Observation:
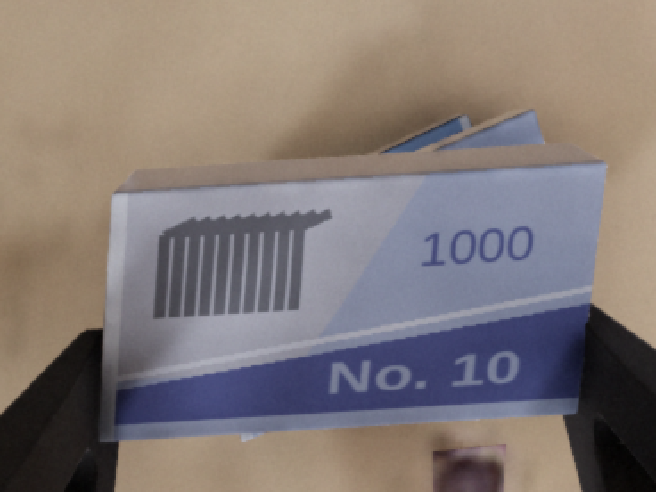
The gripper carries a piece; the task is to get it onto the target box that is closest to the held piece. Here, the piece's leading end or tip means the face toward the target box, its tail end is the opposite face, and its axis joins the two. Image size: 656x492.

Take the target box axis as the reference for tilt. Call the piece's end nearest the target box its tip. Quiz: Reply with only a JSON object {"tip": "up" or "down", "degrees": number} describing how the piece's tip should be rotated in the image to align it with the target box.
{"tip": "down", "degrees": 9}
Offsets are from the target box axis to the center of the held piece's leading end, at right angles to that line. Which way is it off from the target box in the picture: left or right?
Left
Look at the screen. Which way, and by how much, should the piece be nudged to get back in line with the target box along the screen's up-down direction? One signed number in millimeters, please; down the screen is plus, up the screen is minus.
+4.8 mm
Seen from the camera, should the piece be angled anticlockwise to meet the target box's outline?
Yes
